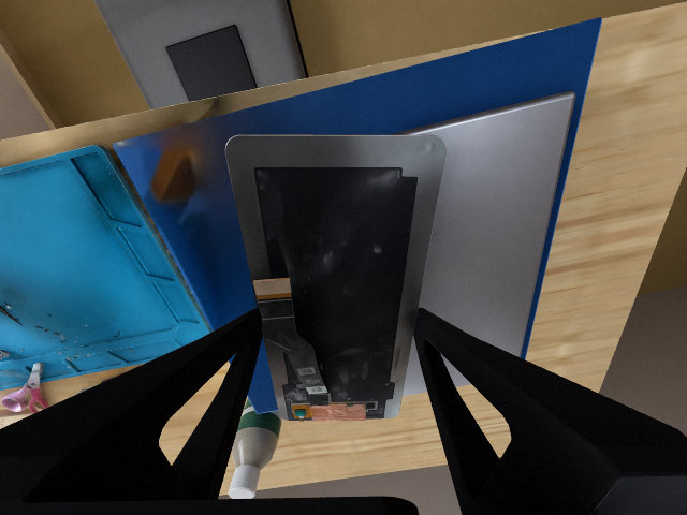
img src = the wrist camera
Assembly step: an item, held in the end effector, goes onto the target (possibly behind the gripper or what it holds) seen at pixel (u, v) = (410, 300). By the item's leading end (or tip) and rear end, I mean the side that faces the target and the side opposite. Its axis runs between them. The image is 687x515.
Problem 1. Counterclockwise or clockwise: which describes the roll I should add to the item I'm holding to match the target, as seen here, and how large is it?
Counterclockwise, 10°.

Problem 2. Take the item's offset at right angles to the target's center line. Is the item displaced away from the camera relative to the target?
No

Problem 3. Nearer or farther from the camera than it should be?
nearer

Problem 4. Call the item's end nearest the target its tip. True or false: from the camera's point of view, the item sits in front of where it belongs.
True

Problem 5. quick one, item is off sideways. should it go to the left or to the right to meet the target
to the right

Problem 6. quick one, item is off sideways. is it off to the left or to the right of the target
to the left

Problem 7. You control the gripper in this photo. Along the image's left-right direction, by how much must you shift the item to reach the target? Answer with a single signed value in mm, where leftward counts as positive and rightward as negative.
-40.3 mm
